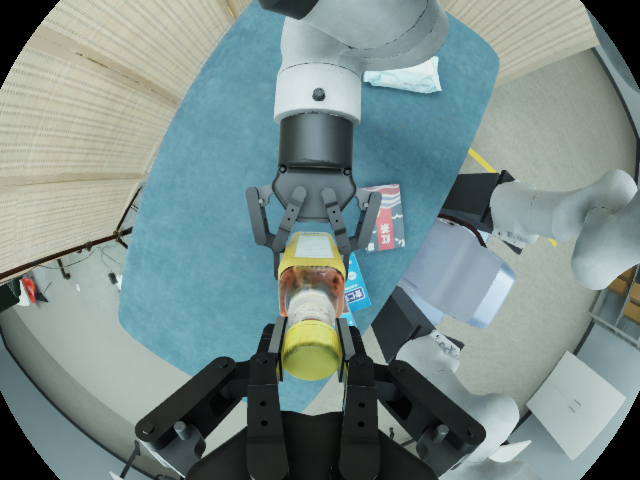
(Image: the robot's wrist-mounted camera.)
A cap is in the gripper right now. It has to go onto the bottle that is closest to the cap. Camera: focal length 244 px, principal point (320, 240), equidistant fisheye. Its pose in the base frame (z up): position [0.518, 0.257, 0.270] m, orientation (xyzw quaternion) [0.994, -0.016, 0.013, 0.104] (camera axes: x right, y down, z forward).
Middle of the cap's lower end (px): (311, 338)
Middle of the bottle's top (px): (311, 332)
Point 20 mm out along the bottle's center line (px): (311, 352)
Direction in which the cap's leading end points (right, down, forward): [-0.03, -0.35, 0.94]
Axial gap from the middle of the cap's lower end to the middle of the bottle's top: 6.5 mm
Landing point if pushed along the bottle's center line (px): (311, 332)
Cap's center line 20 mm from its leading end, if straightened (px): (311, 360)
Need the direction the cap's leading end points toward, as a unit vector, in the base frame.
[0.01, 0.15, -0.99]
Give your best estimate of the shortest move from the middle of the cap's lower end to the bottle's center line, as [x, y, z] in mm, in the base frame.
[0.0, 0.0, 0.0]
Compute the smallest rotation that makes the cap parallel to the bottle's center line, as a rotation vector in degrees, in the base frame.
[-8, 0, 0]
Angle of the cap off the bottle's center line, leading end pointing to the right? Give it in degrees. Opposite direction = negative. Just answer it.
0.0
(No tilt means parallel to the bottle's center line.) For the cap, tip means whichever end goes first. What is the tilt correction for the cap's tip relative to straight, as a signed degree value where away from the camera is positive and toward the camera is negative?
+8.4°
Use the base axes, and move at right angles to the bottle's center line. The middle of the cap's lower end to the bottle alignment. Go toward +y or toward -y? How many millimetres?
0.0 mm
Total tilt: 8.4°
